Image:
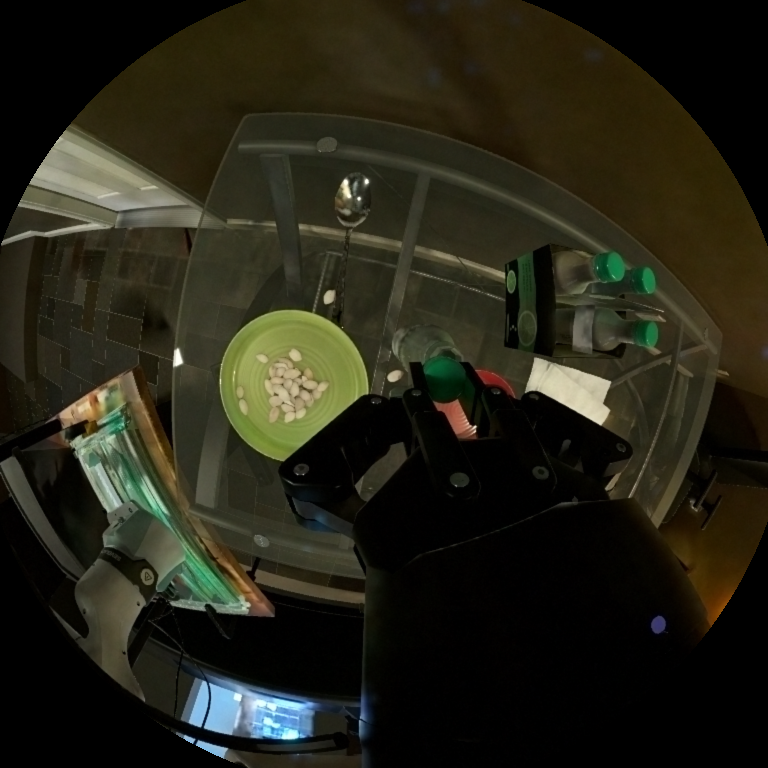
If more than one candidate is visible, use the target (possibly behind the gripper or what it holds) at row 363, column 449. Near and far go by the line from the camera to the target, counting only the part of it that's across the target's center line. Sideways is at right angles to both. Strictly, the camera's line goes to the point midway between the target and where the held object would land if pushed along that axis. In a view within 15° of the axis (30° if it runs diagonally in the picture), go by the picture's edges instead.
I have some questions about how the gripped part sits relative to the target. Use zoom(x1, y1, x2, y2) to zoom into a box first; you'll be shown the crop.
zoom(370, 320, 470, 420)
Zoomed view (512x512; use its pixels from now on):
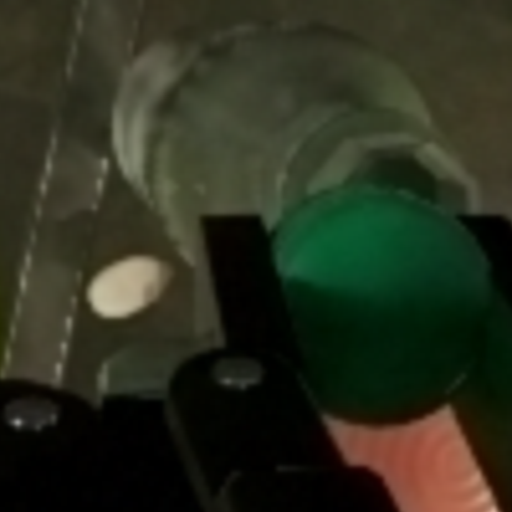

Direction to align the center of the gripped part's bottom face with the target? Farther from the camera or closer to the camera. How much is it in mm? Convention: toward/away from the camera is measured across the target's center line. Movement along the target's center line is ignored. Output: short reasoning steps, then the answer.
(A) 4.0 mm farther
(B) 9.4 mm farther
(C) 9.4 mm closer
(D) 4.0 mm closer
Leading end at (357, 290), target at (407, 221)
Gap along the axis ≈ 10.0 mm
Pushed straight on, it lands at (338, 275)
Its miss has a component of 30.7 px closer to the camera
Scale that way ≈ 7.73 px/mm
Offset = 30.7 / 7.73 = 4.0 mm
So: A

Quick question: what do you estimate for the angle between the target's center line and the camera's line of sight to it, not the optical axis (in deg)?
18

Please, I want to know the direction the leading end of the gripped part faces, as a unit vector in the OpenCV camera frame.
[0.01, -0.18, 0.98]
